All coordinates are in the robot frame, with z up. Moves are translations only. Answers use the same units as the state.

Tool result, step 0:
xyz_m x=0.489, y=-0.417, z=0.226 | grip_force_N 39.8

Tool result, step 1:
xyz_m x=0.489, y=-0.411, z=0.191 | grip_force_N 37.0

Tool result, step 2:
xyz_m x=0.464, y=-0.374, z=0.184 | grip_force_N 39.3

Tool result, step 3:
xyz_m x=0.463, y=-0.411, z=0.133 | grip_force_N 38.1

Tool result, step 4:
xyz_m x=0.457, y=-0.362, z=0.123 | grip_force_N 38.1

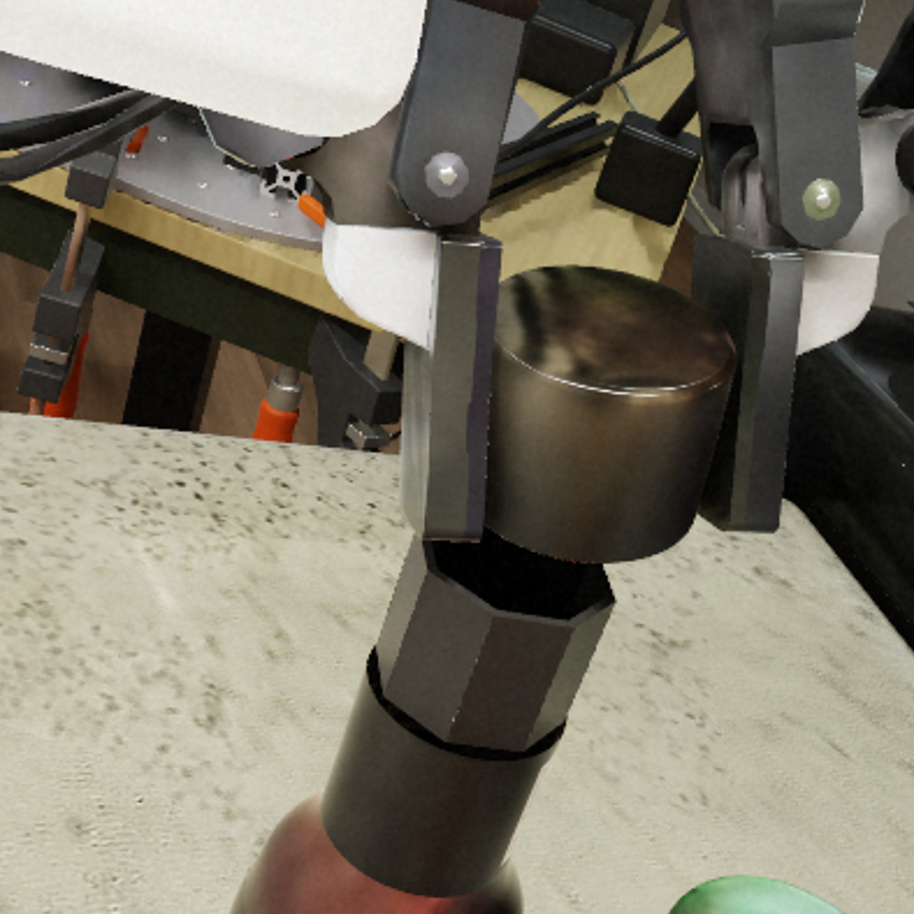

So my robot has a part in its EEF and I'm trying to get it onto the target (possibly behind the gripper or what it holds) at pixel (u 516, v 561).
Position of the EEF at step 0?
x=0.489, y=-0.417, z=0.226
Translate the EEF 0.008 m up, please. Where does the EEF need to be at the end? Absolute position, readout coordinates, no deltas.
x=0.457, y=-0.362, z=0.131
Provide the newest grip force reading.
38.1 N
